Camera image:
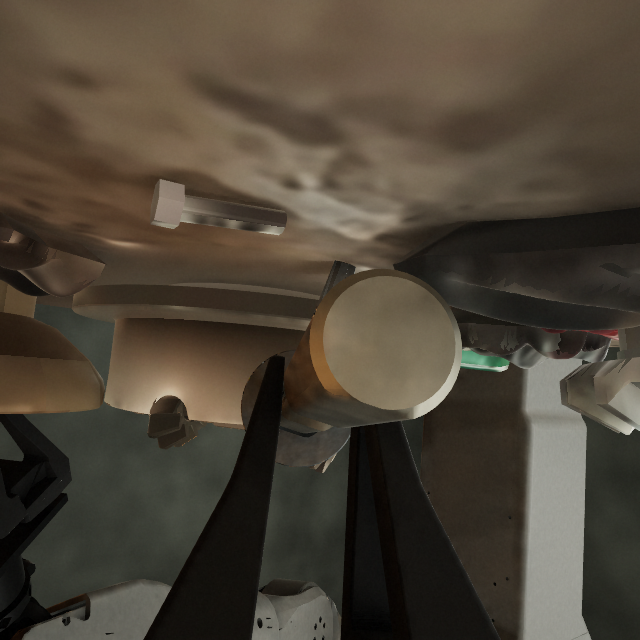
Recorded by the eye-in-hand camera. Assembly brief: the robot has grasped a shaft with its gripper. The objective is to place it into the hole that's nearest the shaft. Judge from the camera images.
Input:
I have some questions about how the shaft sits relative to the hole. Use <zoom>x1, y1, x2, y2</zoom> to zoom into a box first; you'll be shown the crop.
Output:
<zoom>200, 320, 350, 470</zoom>
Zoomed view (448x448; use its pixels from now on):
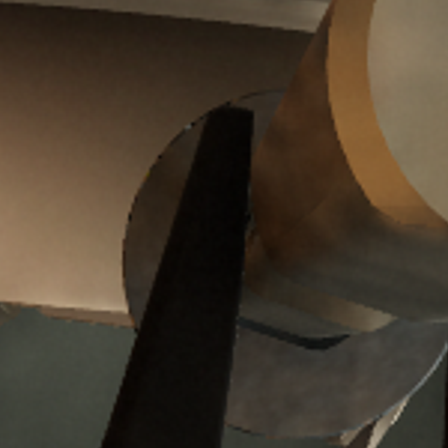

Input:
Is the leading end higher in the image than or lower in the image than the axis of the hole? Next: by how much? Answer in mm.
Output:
0.3 mm higher

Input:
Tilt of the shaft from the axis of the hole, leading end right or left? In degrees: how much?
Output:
9.5 deg left

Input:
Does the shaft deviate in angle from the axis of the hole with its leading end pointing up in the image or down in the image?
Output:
down

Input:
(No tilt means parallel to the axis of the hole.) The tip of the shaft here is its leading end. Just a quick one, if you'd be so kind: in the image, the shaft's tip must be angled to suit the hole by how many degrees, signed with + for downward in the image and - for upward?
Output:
-6.8°

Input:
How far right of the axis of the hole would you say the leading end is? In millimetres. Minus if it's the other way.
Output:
-0.4

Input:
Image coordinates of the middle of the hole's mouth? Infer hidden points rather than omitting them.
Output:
(294, 261)

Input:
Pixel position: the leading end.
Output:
(290, 260)

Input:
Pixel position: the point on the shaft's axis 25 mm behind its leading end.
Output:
(310, 246)

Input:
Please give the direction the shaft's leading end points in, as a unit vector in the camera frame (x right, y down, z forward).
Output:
[-0.13, 0.23, 0.96]

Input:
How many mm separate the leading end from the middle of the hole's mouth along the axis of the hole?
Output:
Can't tell exactly when looking along the axis: about 0 to 16 mm. A side view would help.

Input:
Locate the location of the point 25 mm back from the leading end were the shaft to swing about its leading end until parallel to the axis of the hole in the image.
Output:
(271, 273)

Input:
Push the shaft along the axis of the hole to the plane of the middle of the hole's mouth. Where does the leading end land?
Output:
(291, 259)
